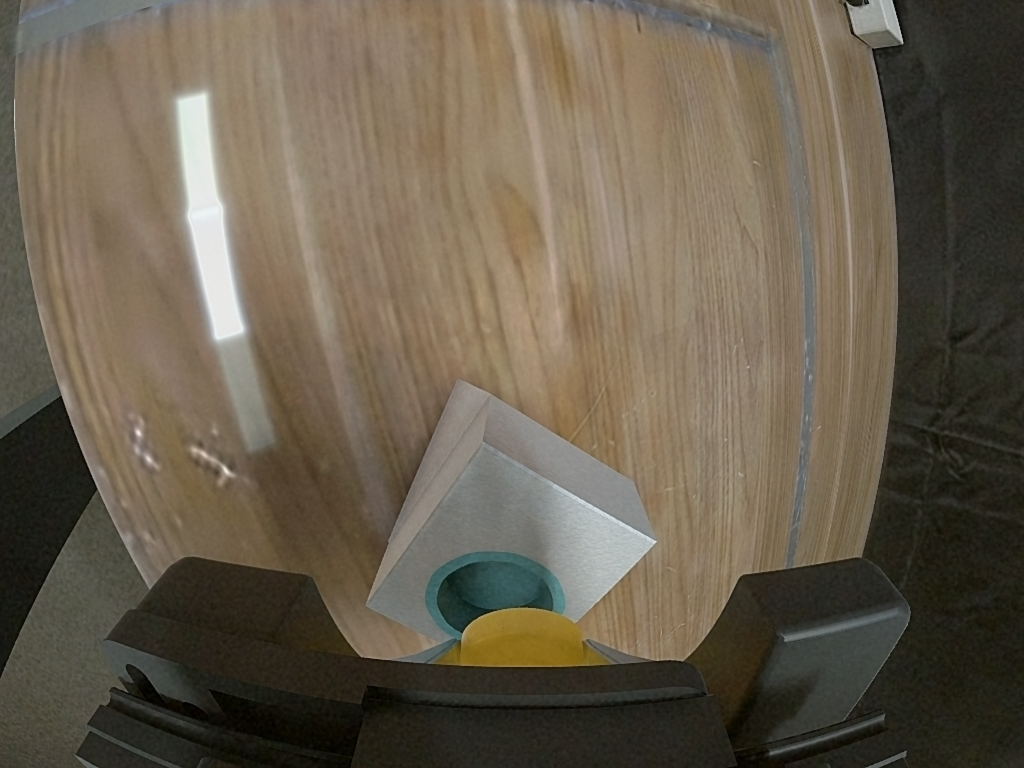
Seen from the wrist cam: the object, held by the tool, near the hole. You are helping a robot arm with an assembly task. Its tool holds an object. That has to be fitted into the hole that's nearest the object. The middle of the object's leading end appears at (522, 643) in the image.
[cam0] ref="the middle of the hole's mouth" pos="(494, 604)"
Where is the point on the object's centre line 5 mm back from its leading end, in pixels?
(522, 655)

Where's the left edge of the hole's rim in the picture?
(436, 601)

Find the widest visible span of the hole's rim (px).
117 px

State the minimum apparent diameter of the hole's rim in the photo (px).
80 px

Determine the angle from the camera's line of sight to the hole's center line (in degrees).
44 deg

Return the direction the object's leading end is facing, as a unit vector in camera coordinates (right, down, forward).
[0.01, -0.43, 0.90]

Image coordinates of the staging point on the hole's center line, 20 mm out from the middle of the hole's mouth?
(492, 645)

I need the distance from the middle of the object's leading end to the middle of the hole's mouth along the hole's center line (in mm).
18.7 mm

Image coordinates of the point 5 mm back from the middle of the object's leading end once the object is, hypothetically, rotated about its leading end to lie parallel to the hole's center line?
(522, 654)

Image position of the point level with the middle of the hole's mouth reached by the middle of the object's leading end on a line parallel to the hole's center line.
(522, 605)

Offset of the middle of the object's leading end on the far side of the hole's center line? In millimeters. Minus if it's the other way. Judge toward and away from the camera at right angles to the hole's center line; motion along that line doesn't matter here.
0.2

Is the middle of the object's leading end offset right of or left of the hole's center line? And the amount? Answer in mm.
Right, 10.0 mm

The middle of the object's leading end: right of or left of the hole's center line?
Right

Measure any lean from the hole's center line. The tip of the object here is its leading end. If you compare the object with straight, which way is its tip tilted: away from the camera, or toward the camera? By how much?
Toward the camera, 7 degrees

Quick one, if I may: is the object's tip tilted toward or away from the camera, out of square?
Toward
